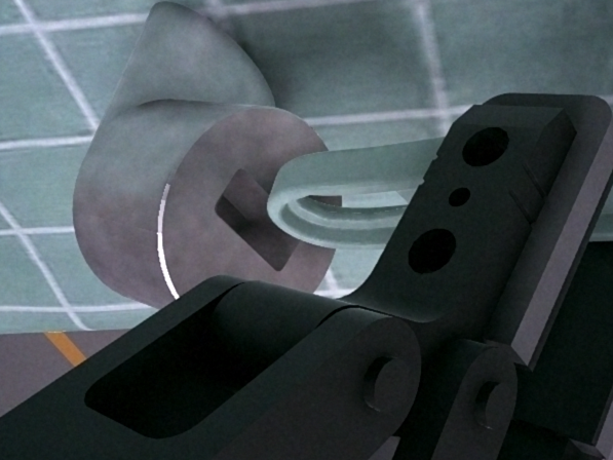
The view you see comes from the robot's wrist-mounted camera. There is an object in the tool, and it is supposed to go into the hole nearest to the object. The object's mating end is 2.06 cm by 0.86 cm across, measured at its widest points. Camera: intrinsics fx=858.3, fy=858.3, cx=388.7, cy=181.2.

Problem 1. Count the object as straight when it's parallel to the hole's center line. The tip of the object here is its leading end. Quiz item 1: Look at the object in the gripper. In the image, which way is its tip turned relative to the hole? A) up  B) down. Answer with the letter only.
B

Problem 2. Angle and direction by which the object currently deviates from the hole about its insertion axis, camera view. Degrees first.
2° counterclockwise

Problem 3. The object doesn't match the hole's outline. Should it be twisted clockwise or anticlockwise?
clockwise

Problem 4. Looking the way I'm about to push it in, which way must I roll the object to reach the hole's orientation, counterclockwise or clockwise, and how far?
Clockwise, 2°.

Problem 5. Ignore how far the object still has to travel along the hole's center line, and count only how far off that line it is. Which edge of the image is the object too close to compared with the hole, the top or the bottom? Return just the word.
top

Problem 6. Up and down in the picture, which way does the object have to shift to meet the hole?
Down

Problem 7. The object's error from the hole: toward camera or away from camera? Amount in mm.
Away from camera, 1.2 mm.

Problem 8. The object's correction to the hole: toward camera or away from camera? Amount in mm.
Toward camera, 1.2 mm.

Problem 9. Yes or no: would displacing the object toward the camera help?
Yes

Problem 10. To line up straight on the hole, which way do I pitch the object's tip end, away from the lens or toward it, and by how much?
Away from the lens, 7°

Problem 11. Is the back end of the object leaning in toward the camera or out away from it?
away

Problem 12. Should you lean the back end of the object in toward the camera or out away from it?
toward
